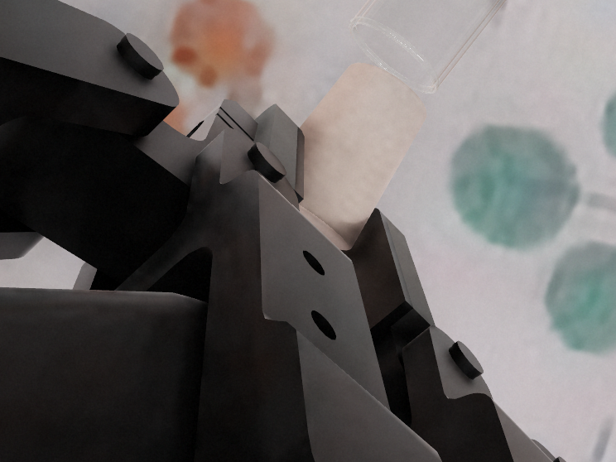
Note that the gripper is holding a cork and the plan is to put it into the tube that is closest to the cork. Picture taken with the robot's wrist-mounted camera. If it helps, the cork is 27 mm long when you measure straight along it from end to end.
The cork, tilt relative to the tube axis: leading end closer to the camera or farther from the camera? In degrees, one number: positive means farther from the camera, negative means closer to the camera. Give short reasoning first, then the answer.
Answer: Leading end at [388, 91]
20 mm back along its center line: [324, 185]
If it were straight, that would be at [316, 182]
The difference has a component of 1.4 px closer to the camera
At about 0.65 px/mm, that's 1.4 / 0.65 = 2.2 mm
Its back end leans asin(2.2 / 20) = 6° that way, so its leading end points farther from the camera
Final answer: 6

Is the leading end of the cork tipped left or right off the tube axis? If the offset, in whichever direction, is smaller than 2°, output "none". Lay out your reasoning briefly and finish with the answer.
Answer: Leading end at [388, 91]
20 mm back along its center line: [324, 185]
If it were straight, that would be at [316, 182]
The difference has a component of 7.5 px right
At about 5.92 px/mm, that's 7.5 / 5.92 = 1.3 mm
Its back end leans asin(1.3 / 20) = 4° that way, so its leading end points left
Final answer: Left

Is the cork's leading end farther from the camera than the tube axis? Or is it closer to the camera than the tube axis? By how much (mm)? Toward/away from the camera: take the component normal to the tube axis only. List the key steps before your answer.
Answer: Leading end at [388, 91], tube at [391, 58]
Gap along the axis ≈ 6.1 mm
Pushed straight in, it lands at [409, 63]
Its miss has a component of 7.3 px closer to the camera
Scale that way ≈ 1.67 px/mm
Offset = 7.3 / 1.67 = 4.4 mm
Final answer: Closer, 4.4 mm

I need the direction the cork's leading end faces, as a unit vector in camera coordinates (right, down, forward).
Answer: [0.56, -0.81, 0.16]
